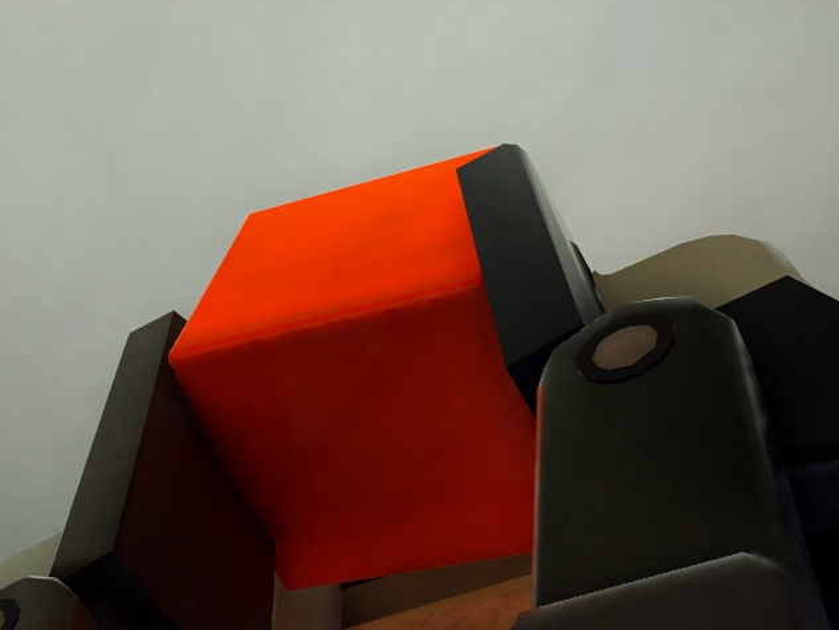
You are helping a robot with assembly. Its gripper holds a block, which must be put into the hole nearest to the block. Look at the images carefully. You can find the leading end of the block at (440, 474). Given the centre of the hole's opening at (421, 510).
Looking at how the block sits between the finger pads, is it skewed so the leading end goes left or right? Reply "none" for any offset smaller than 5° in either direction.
left
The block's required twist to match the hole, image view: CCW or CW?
CCW
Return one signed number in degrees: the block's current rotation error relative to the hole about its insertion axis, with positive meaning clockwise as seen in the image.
11
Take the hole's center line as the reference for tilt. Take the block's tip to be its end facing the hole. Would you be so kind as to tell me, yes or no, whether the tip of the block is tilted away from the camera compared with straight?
Yes
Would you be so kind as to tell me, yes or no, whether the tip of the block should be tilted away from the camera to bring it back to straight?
No
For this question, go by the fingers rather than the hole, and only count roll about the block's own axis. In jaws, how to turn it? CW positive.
-10°
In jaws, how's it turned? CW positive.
+10°
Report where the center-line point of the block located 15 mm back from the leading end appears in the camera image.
(394, 359)
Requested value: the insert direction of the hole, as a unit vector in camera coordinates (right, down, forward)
[0.35, 0.89, 0.30]
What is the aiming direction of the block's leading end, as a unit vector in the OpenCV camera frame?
[0.34, 0.86, 0.38]
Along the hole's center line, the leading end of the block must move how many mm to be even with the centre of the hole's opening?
3.4 mm
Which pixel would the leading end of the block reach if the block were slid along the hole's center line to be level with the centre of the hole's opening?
(450, 500)
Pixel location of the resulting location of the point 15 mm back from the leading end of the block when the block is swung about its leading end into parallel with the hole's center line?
(393, 353)
